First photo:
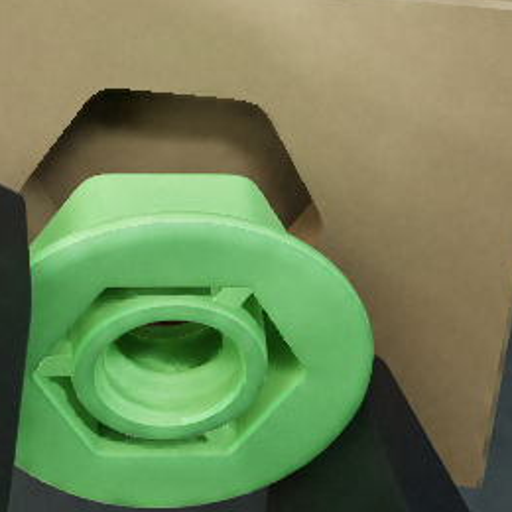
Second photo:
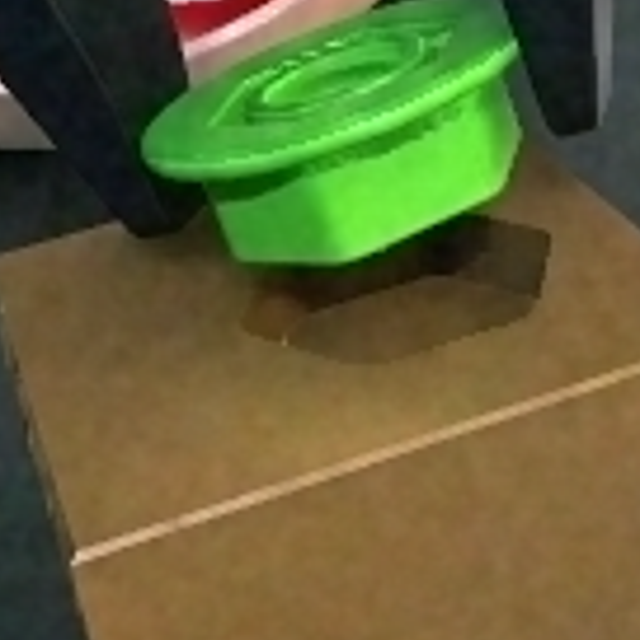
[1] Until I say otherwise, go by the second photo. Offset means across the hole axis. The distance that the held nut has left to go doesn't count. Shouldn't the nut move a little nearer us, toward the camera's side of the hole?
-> Yes
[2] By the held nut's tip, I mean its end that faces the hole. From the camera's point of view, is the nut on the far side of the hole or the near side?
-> The far side
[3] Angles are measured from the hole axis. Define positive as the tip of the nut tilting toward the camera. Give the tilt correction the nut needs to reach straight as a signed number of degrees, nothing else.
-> -6
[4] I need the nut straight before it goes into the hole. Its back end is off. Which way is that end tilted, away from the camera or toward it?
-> Away from the camera.
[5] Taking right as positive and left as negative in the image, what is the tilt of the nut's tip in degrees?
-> 10°
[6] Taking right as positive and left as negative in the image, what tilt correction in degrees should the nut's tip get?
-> -10°
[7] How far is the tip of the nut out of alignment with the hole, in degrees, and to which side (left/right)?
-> 10 degrees, right
